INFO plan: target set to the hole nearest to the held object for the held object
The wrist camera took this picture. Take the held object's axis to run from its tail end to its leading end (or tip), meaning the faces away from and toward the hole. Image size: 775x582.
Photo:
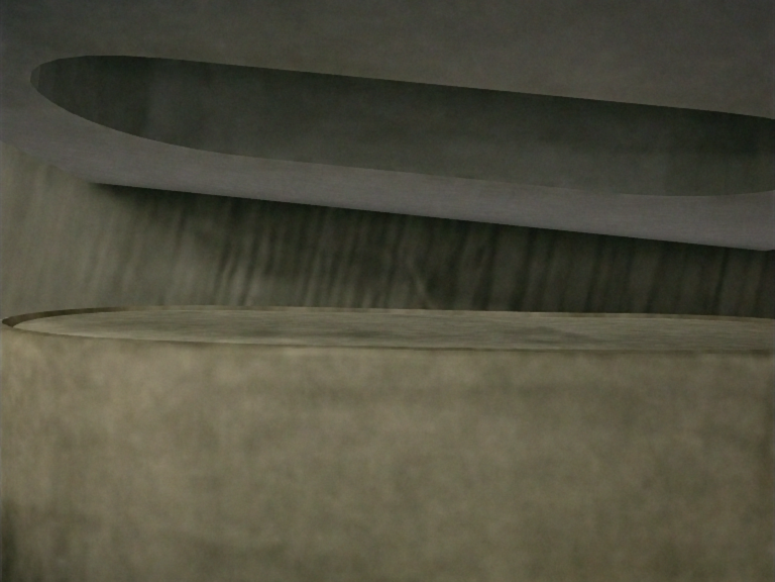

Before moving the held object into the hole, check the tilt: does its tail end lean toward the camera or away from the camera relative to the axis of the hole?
Away
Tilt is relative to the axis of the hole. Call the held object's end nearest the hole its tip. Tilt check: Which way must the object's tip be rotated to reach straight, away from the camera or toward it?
The tip must be rotated 5.6° away from the camera.
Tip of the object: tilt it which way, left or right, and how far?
5.0° to the right
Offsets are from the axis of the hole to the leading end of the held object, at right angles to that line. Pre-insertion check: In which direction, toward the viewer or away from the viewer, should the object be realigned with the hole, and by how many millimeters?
Away from the viewer, 7.4 mm
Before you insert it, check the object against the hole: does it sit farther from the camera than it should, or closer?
Closer
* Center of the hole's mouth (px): [432, 139]
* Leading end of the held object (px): [434, 320]
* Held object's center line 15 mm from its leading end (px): [431, 494]
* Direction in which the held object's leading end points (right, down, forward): [0.01, -1.00, -0.05]
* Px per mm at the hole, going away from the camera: 2.5
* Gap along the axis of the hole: 17.2 mm
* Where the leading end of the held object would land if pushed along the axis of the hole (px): [454, 120]
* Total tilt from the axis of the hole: 7.5°
